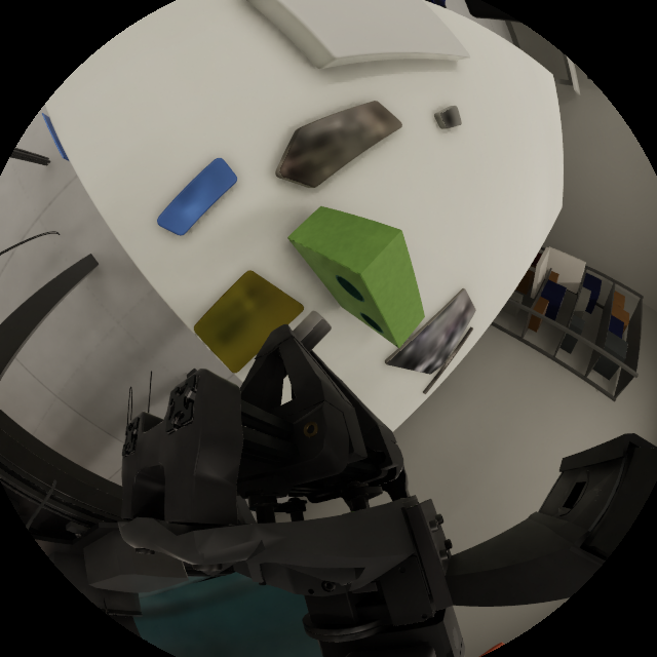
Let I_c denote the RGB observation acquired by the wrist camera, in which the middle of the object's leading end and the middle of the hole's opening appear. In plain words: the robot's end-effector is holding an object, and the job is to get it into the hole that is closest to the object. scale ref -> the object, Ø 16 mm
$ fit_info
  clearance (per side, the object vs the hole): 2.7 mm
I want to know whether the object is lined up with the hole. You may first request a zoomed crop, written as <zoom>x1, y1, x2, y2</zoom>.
<zoom>280, 240, 400, 360</zoom>
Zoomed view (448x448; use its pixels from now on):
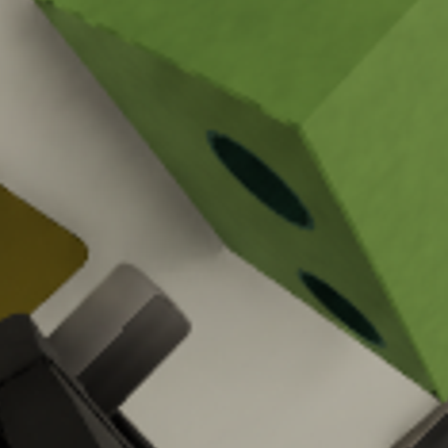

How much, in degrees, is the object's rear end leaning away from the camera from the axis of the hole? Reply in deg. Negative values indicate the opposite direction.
1.0

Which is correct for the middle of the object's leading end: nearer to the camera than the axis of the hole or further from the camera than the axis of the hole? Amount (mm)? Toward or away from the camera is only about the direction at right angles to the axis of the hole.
Can't tell exactly from this view: somewhere between 7.0 mm nearer and 5.0 mm further. A closer look or another angle would help.

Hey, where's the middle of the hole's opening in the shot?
(259, 181)

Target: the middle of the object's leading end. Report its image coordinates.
(160, 291)

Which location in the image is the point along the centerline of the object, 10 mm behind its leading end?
(117, 336)

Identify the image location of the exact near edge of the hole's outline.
(270, 169)

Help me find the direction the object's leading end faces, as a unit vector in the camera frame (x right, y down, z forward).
[0.69, -0.72, 0.04]

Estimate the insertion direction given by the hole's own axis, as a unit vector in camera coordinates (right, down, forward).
[0.67, -0.74, 0.05]

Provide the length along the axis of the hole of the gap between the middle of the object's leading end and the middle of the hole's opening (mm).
24.6 mm

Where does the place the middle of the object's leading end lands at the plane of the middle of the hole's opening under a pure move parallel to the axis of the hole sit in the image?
(262, 179)

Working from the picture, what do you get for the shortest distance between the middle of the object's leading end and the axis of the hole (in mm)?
2.1 mm
